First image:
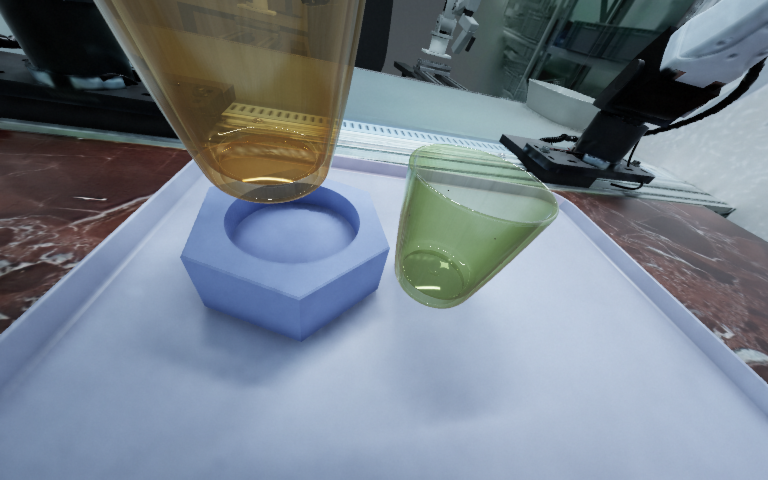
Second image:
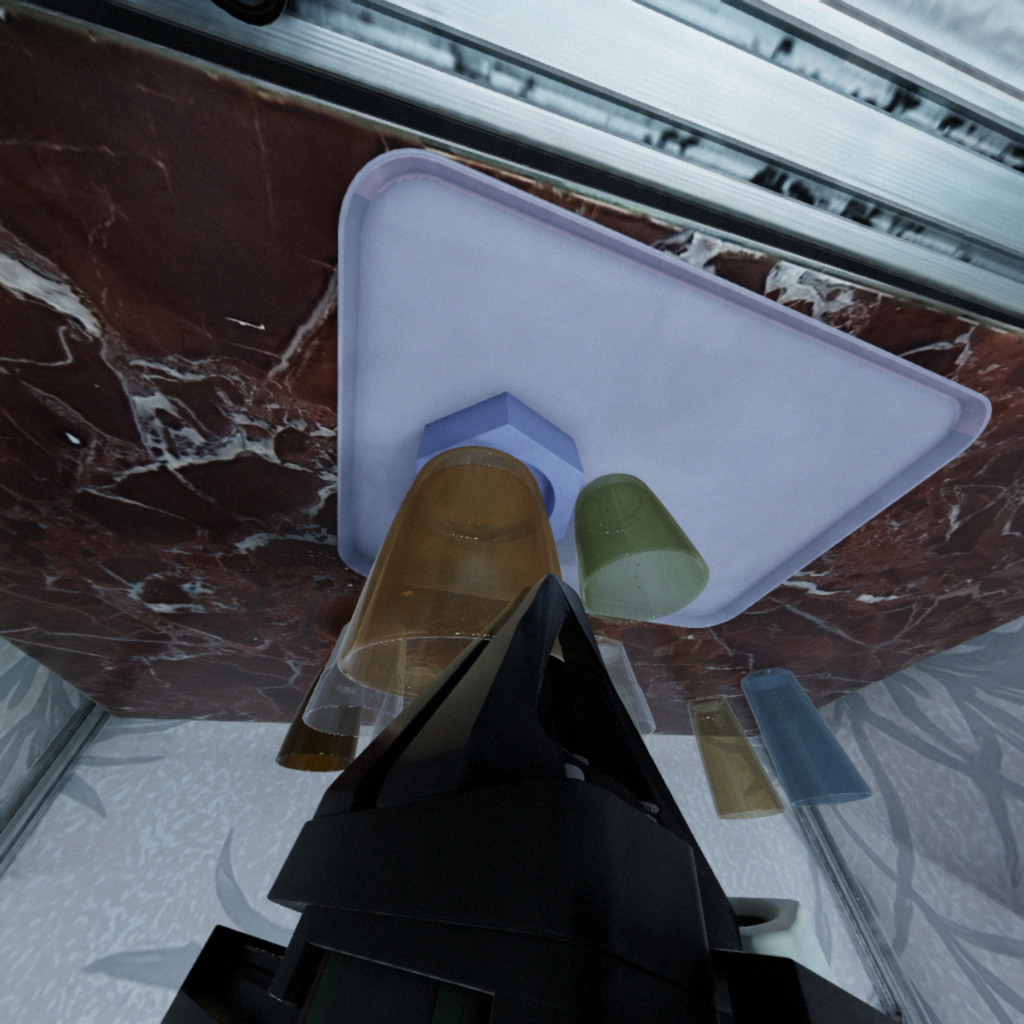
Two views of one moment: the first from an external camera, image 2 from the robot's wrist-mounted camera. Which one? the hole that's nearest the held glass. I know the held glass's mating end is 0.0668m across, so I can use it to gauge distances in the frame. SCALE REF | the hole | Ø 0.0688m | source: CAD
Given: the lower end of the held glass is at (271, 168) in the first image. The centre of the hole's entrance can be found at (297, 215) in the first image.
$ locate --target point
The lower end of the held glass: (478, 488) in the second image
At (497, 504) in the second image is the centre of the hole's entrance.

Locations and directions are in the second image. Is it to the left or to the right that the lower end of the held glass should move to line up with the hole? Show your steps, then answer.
Leading end at (478, 488), hole at (497, 504)
Gap along the axis ≈ 15.0 mm
Pushed straight in, it lands at (479, 471)
Its miss has a component of 18.8 px to the left
Scale that way ≈ 1.75 px/mm
Offset = 18.8 / 1.75 = 10.7 mm
Final answer: Right

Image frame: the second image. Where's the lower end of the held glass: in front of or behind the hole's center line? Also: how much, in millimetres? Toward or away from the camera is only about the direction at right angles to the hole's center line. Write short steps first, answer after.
The second image: leading end at (478, 488), hole at (497, 504)
The first image: leading end at (271, 168), hole at (297, 215)
Let g be the gap along the axis, d the offset away from the second image's camera, and s the offset to the right in the second image
s ≈ -10.7 mm
In the second image it looks -8.3 mm out along the axis: 0.67 g + 0.74 d + 0.03 s = -8.3
In the first image it looks 26.4 mm out along the axis: 0.78 g - 0.62 d + 0.04 s = 26.4
Solving: g = 15.0 mm, d = -24.4 mm
Final answer: In front, 24.4 mm

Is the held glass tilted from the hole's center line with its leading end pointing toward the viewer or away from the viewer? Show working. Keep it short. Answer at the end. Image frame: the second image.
If it were straight, the held glass would be seen about 40° from end-on
It's seen about 47° from end-on
Its tail end leans 47 - 40 = 7° away from the viewer, so its leading end points toward the viewer
Final answer: Toward

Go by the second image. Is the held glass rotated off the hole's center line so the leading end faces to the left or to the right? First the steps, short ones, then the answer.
Leading end at (478, 488)
50 mm back along its center line: (470, 573)
If it were straight, that would be at (474, 565)
The difference has a component of 4.3 px to the left
At about 2.38 px/mm, that's 4.3 / 2.38 = 1.8 mm
Its tail end leans asin(1.8 / 50) = 2° that way, so its leading end points to the right
Final answer: Right
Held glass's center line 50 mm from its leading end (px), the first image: (255, 63)
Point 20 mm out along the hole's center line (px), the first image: (295, 184)
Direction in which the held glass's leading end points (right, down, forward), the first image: [-0.20, 0.63, 0.75]
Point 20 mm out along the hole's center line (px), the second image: (497, 528)
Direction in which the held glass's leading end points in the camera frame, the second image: [0.01, -0.77, 0.64]
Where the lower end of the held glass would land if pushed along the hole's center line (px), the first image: (274, 191)

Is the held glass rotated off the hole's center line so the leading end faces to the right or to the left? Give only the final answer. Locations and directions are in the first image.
Right

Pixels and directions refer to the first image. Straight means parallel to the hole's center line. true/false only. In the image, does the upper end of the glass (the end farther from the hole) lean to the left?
true
